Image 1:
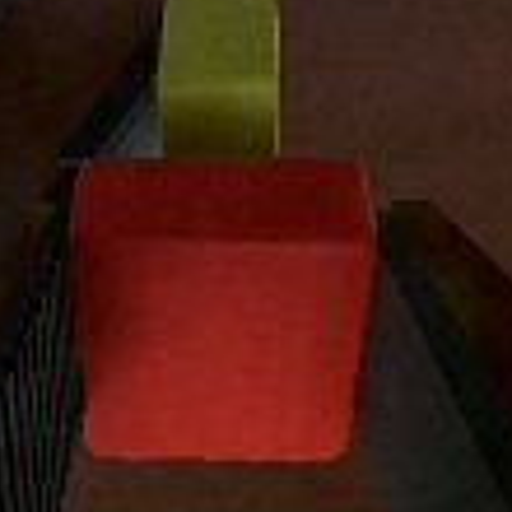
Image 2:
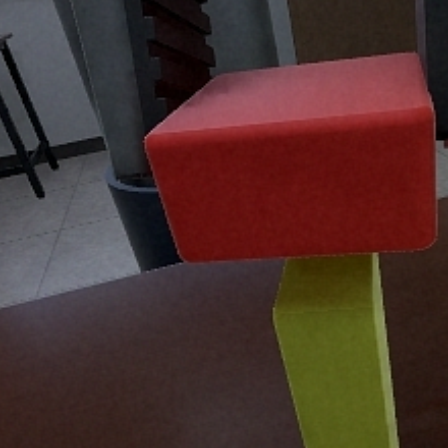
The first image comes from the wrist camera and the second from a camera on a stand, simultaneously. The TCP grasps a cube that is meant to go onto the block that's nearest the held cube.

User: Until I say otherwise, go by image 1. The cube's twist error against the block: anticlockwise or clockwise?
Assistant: The twist error is clockwise.

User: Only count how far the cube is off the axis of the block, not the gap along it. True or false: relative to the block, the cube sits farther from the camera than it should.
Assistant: True

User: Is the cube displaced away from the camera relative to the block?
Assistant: Yes
